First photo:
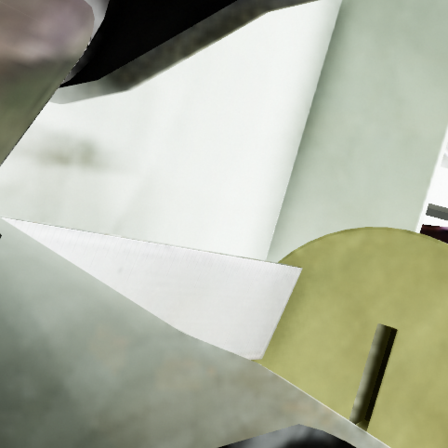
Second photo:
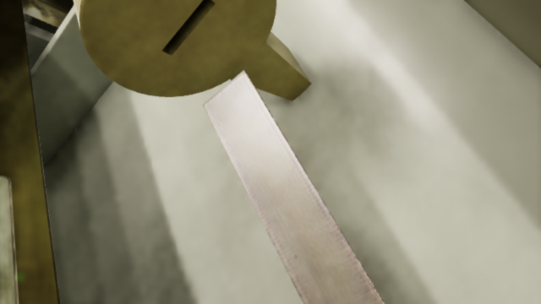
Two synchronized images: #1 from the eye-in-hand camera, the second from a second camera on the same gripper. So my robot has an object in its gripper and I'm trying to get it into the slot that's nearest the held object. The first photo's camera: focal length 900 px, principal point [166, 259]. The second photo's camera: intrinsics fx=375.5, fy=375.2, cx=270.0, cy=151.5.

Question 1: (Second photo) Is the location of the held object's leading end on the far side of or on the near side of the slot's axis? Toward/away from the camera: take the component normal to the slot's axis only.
far side
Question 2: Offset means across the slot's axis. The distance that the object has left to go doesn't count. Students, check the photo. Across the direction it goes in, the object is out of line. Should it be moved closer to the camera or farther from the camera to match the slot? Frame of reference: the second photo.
Closer
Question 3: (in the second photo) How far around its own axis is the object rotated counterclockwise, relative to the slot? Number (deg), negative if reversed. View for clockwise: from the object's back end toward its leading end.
-8
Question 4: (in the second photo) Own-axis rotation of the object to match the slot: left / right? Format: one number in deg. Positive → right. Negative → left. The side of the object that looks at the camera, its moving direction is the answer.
-8
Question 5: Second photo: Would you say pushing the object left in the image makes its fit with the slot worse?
No
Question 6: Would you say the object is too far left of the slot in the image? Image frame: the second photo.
No
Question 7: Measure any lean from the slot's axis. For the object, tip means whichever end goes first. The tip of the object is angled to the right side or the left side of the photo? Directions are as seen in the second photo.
It is angled to the left side.
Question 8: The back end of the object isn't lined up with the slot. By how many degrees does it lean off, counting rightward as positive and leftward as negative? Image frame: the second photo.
+3°
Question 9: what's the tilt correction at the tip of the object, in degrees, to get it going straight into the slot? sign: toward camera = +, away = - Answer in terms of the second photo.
-6°
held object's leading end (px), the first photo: [280, 313]
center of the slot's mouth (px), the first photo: [371, 380]
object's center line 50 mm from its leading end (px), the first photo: [185, 308]
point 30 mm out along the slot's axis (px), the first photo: [344, 392]
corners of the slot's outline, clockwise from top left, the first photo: [378, 322], [397, 329], [364, 438], [345, 431]
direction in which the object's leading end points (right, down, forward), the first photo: [0.50, 0.07, 0.86]
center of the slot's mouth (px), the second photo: [187, 27]
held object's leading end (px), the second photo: [223, 88]
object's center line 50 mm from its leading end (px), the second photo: [273, 179]
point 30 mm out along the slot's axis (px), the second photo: [211, 77]
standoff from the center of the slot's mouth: 14 mm
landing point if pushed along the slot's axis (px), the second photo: [213, 67]
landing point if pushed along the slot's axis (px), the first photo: [295, 312]
